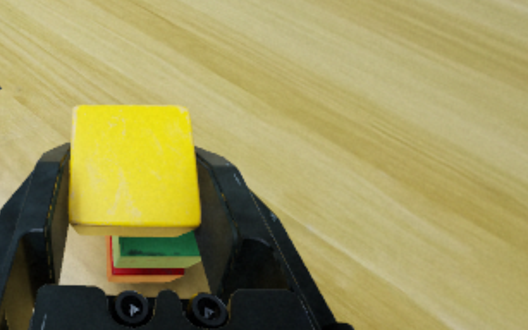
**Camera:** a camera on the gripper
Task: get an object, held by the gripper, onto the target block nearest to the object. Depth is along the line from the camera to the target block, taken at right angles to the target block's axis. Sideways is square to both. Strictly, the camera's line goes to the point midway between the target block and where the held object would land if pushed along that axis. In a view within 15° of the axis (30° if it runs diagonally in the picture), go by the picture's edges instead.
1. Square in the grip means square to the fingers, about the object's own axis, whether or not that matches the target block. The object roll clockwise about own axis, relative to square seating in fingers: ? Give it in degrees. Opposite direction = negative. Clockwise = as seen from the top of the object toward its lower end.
-1
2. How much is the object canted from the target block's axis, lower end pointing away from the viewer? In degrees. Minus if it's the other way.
8
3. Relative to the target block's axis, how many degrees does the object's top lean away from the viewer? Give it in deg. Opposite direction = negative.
-8
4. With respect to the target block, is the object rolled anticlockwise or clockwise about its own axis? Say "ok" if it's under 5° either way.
ok
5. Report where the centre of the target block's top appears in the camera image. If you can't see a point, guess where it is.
(161, 210)
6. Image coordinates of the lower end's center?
(125, 187)
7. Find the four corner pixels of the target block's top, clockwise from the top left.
(115, 170), (196, 170), (212, 256), (120, 256)
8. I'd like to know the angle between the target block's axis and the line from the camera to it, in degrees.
20
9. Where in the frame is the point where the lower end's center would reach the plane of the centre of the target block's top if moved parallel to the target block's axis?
(121, 199)
